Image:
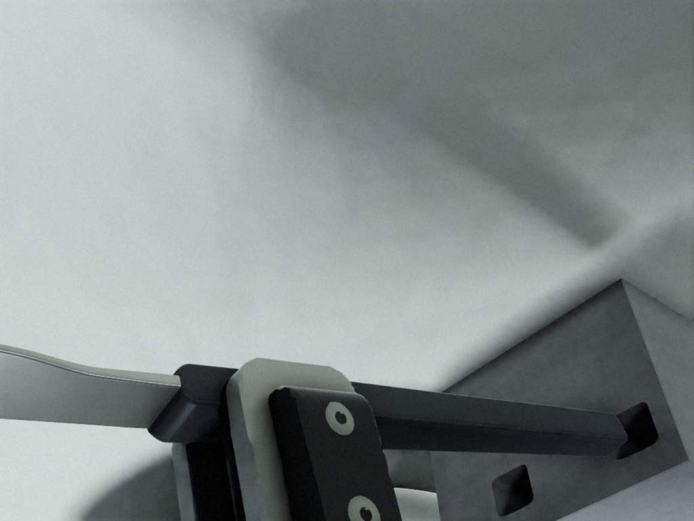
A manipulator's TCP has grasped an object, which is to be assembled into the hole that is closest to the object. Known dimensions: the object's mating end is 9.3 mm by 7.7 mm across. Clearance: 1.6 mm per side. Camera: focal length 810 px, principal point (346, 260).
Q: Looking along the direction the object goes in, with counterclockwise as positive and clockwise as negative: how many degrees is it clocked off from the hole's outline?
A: 7.0°

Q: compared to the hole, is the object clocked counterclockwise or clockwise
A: counterclockwise

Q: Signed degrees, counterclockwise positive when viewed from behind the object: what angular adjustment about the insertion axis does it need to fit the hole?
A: -7.0

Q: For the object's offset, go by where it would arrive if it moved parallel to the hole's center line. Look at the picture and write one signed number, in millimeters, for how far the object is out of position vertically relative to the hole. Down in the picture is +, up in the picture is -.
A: +3 mm

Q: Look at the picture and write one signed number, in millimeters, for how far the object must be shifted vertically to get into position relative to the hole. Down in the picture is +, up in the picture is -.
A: -3 mm

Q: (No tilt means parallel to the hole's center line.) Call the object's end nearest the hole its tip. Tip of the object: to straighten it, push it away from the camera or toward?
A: Toward

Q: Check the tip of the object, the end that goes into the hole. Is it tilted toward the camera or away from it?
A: Away from it

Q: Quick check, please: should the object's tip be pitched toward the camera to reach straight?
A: Yes

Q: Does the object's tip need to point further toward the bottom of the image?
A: Yes

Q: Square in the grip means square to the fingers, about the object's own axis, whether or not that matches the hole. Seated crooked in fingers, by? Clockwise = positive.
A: -5.8°

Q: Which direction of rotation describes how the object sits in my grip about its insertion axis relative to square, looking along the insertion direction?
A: Counterclockwise
